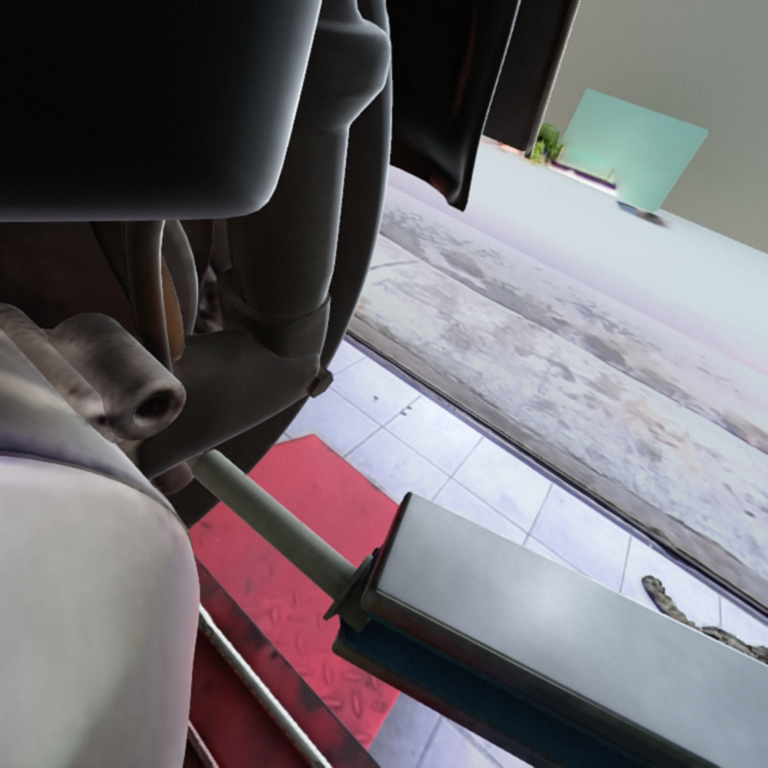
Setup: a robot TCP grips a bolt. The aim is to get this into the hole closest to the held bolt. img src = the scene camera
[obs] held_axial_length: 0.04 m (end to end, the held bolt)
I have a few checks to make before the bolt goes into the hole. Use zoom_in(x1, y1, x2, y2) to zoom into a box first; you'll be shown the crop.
zoom_in(80, 370, 370, 660)
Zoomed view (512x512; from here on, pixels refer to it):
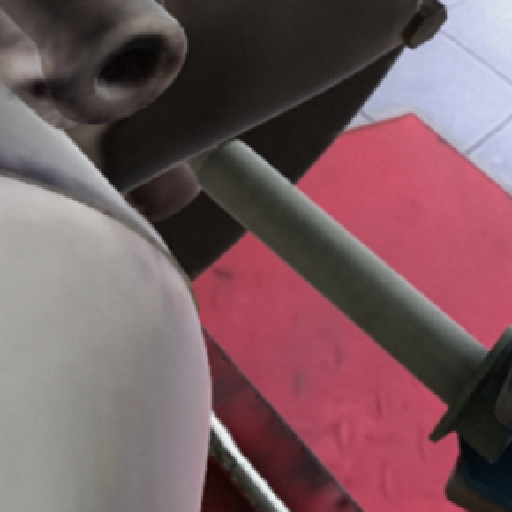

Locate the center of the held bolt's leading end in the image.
(216, 160)

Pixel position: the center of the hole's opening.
(127, 73)

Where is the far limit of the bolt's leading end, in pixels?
(224, 168)

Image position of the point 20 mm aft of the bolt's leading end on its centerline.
(359, 283)

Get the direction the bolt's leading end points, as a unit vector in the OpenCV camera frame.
[-0.79, -0.57, 0.21]

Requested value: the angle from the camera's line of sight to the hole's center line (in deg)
51

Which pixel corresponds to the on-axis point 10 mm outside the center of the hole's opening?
(181, 127)

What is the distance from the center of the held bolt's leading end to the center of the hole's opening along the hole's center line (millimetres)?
16.0

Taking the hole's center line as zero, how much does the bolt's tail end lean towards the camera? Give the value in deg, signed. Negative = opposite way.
-7

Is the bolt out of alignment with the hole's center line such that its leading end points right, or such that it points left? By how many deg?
4° left

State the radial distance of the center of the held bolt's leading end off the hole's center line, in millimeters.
0.3
